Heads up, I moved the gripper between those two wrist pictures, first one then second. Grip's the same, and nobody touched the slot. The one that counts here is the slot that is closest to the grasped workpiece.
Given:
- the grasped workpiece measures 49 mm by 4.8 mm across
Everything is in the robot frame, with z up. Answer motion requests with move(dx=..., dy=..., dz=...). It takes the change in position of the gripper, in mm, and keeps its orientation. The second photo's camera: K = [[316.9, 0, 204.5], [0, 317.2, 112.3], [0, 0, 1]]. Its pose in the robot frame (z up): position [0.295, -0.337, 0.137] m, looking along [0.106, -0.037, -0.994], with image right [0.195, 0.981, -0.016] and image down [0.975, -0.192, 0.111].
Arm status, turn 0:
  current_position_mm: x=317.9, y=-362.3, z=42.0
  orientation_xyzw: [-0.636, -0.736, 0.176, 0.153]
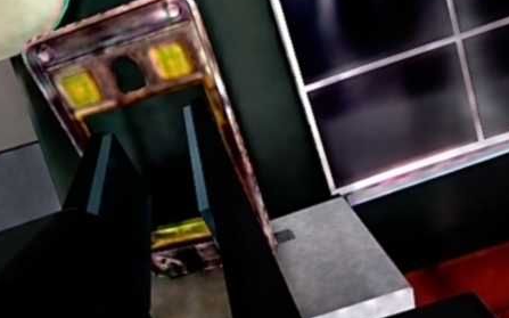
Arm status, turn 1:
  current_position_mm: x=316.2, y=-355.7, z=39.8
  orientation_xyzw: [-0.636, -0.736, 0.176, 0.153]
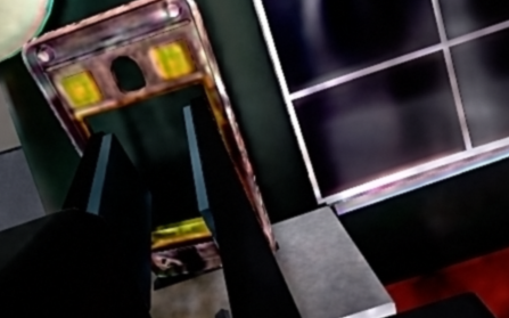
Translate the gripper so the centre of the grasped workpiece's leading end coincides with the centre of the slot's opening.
move(dx=0.5, dy=-0.1, dz=-0.1)

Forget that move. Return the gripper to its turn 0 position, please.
move(dx=1.7, dy=-6.6, dz=2.2)

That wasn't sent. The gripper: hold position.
move(dx=0.0, dy=0.0, dz=0.0)

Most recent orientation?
[-0.636, -0.736, 0.176, 0.153]
